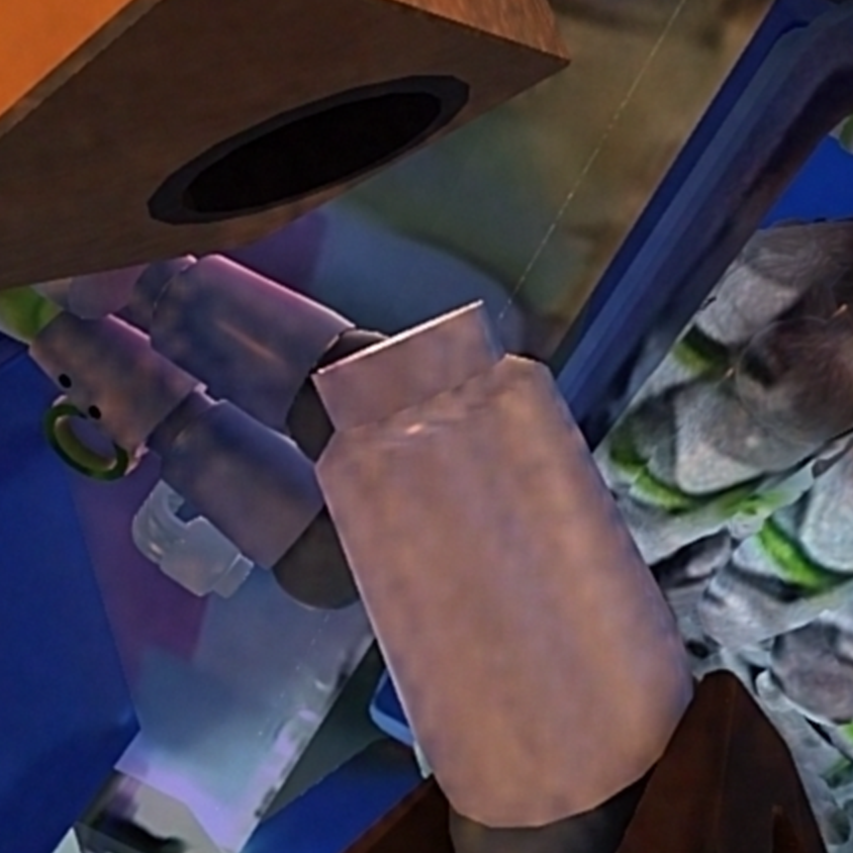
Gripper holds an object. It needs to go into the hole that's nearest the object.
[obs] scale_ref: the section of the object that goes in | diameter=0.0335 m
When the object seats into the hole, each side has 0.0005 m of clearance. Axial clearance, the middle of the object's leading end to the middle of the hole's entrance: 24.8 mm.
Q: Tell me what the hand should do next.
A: Move the object 6.6 mm away from the viewer. Then push it straight in.
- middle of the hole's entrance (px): (317, 157)
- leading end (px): (398, 337)
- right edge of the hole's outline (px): (443, 107)
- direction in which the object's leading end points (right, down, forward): [-0.39, -0.92, -0.07]
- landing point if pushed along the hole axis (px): (312, 143)
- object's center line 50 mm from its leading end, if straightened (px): (562, 707)
